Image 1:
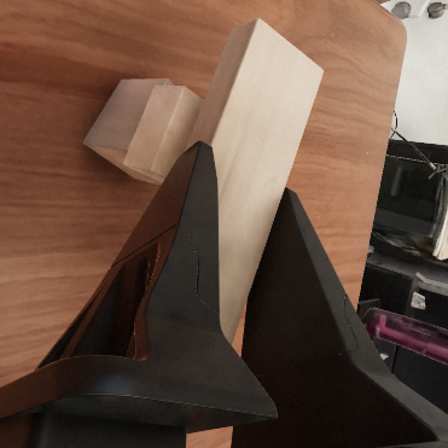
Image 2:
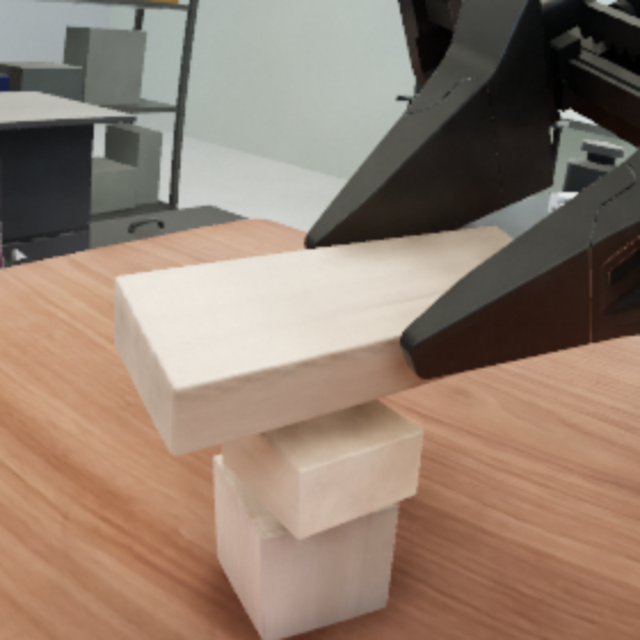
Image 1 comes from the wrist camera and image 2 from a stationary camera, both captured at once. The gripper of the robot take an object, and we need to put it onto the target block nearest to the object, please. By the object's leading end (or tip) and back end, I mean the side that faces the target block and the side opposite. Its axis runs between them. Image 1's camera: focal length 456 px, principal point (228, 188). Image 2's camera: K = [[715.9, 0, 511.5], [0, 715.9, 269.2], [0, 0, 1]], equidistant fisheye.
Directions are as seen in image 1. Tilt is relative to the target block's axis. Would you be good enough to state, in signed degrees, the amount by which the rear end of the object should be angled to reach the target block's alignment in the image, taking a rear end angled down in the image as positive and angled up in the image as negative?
+6°
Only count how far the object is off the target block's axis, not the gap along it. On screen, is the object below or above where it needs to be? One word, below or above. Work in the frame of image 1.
below
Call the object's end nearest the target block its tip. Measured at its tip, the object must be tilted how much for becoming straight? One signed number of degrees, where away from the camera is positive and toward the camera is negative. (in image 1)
-13°
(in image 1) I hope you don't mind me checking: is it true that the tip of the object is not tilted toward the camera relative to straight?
Yes
